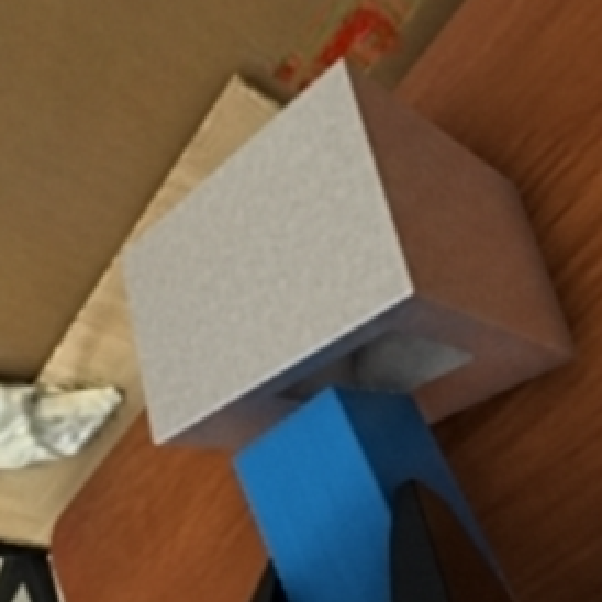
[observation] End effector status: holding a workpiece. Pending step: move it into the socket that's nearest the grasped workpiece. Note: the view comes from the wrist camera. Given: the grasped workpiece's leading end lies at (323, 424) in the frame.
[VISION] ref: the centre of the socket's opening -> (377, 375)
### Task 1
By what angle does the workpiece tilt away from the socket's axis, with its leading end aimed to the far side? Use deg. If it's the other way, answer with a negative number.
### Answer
1

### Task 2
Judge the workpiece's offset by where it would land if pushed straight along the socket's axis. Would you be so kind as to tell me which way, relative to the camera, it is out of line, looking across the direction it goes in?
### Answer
Away from the camera

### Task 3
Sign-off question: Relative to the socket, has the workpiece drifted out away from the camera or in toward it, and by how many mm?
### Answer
Out away from the camera, 6 mm

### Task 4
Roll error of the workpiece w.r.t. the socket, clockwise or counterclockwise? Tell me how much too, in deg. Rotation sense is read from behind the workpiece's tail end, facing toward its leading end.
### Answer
clockwise, 2°

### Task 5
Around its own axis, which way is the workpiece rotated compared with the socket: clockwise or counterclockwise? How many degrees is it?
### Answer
clockwise, 2°

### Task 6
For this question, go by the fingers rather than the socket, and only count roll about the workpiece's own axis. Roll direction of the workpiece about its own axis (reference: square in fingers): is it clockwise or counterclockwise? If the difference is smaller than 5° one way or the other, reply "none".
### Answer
none

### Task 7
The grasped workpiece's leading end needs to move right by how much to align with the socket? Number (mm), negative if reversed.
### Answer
13

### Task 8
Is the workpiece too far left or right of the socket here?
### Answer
left

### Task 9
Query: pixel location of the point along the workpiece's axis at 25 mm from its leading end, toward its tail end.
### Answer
(374, 536)

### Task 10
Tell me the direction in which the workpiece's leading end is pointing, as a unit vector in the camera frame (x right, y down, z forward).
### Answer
[-0.39, -0.87, 0.30]

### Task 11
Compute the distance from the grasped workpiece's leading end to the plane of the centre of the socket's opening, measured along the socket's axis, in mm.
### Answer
5 mm

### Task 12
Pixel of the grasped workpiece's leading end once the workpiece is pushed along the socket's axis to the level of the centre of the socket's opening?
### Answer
(318, 401)

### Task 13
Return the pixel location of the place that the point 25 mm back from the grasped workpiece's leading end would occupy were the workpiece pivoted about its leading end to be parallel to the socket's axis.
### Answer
(353, 543)

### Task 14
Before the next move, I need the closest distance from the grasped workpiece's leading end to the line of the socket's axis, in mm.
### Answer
14 mm
